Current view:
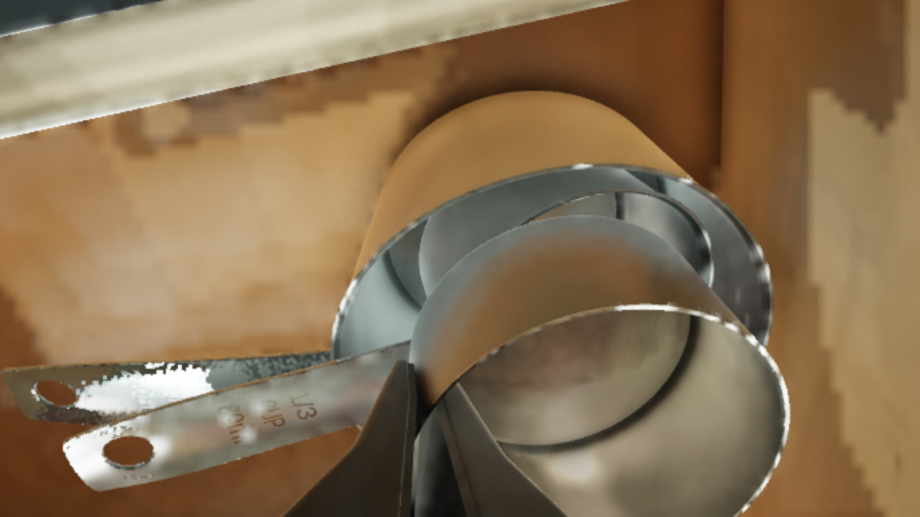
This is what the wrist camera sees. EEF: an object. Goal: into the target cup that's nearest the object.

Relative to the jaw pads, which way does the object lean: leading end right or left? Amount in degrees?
left, 3°
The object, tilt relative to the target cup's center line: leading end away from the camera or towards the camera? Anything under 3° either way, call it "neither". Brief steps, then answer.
Leading end at (557, 342)
30 mm back along its center line: (605, 468)
If it were straight, that would be at (604, 480)
The difference has a component of 10.3 px towards the camera
At about 4.39 px/mm, that's 10.3 / 4.39 = 2.3 mm
Its back end leans asin(2.3 / 30) = 4° that way, so its leading end points away from the camera
Final answer: away
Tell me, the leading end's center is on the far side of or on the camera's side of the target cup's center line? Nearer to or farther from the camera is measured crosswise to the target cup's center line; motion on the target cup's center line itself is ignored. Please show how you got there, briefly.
Leading end at (557, 342), target cup at (556, 350)
Gap along the axis ≈ 5.9 mm
Pushed straight in, it lands at (550, 321)
Its miss has a component of 29.4 px towards the camera
Scale that way ≈ 3.87 px/mm
Offset = 29.4 / 3.87 = 7.6 mm
Final answer: camera's side
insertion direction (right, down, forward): [-0.11, -0.52, 0.85]
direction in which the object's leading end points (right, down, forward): [-0.11, -0.45, 0.89]
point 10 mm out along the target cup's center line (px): (568, 387)
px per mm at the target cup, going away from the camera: 3.8
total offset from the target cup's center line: 7.6 mm
